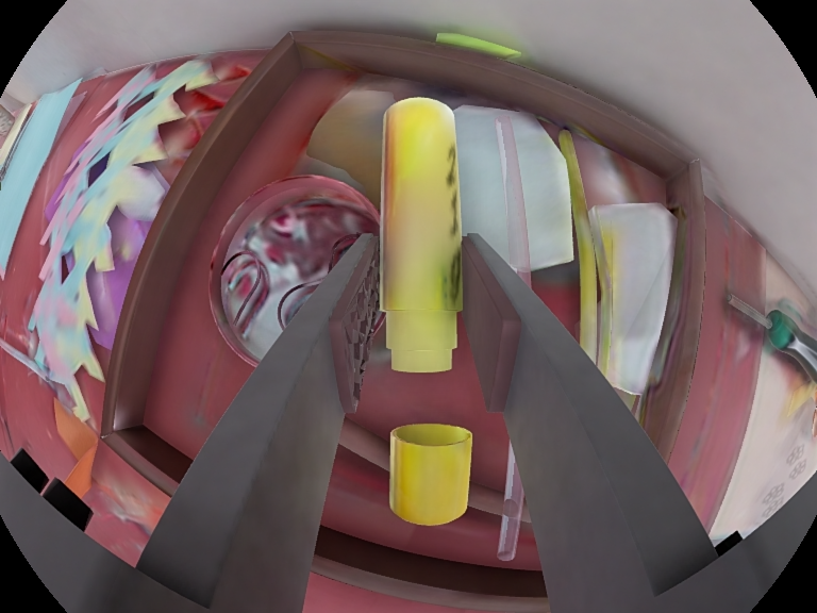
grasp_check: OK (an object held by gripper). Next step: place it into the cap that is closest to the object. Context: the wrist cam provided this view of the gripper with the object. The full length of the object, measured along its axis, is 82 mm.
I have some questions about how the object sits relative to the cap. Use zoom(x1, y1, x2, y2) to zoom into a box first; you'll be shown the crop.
zoom(220, 90, 650, 520)
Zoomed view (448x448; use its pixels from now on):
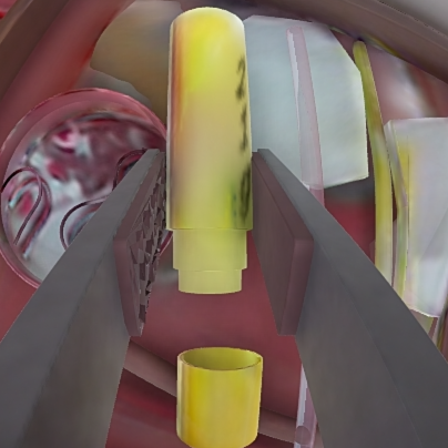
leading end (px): (210, 289)
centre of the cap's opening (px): (220, 358)
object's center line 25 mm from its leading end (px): (209, 198)
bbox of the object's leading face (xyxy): [178, 285, 241, 293]
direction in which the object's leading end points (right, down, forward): [0.00, 1.00, -0.06]
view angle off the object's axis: 82.3°
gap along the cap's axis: 20.0 mm
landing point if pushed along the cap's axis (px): (208, 358)
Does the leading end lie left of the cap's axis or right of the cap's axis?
left
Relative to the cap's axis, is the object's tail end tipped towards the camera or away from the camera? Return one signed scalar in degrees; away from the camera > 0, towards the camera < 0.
-2.5
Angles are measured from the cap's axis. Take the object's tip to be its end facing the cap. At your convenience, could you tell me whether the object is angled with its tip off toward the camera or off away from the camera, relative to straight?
Away
